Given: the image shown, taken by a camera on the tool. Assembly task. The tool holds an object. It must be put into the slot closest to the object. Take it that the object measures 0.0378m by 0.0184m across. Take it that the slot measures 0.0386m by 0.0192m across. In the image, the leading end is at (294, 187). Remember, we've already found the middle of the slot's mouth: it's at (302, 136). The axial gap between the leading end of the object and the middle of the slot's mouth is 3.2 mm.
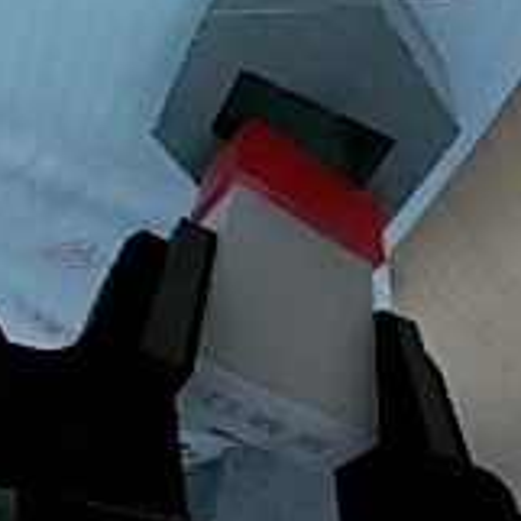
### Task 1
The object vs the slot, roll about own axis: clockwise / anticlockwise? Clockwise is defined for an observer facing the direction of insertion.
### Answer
clockwise
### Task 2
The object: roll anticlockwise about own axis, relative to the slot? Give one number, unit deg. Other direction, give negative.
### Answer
-11
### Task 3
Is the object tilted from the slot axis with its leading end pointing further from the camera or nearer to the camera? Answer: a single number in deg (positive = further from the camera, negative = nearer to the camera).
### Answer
5
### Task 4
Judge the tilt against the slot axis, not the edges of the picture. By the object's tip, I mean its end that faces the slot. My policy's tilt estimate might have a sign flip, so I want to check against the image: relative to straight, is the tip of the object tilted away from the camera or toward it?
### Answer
The tip is tilted away from the camera.
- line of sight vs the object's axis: 35 degrees
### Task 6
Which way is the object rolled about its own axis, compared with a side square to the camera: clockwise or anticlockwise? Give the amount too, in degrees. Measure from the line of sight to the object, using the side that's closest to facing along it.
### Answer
clockwise, 32 degrees
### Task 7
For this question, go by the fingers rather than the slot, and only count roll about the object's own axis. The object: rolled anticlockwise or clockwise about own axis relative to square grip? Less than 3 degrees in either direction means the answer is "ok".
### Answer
clockwise
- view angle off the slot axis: 36 degrees
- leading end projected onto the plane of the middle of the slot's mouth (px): (295, 178)
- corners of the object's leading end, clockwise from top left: (250, 115), (382, 203), (333, 249), (205, 168)
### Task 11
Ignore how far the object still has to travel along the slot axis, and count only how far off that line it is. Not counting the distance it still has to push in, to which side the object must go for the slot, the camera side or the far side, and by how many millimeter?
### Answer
To the camera side, 12.3 mm.
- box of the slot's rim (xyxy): [208, 67, 398, 197]
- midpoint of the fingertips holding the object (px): (275, 328)
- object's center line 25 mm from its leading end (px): (286, 258)
